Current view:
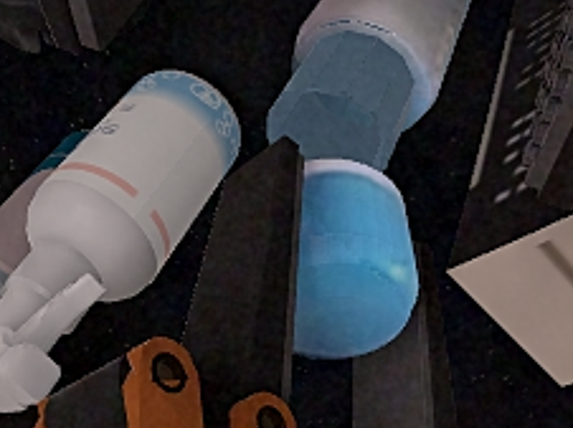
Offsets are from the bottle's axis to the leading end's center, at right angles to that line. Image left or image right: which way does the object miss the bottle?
Image right
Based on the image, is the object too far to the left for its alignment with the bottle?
No
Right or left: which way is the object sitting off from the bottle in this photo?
right
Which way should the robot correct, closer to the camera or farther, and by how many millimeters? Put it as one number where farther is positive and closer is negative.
-9.3 mm
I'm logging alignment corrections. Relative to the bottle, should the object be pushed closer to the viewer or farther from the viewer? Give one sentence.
It should be pushed closer to the viewer.
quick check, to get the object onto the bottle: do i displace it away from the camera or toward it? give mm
toward the camera, 9.3 mm
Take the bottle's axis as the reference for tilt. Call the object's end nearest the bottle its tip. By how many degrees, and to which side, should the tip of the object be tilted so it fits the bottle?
20° to the right
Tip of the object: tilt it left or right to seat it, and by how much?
Right by 20°
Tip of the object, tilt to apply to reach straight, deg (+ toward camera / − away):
9°
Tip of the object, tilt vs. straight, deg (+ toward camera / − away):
-9°
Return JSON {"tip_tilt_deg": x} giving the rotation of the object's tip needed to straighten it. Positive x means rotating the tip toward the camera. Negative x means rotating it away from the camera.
{"tip_tilt_deg": 9}
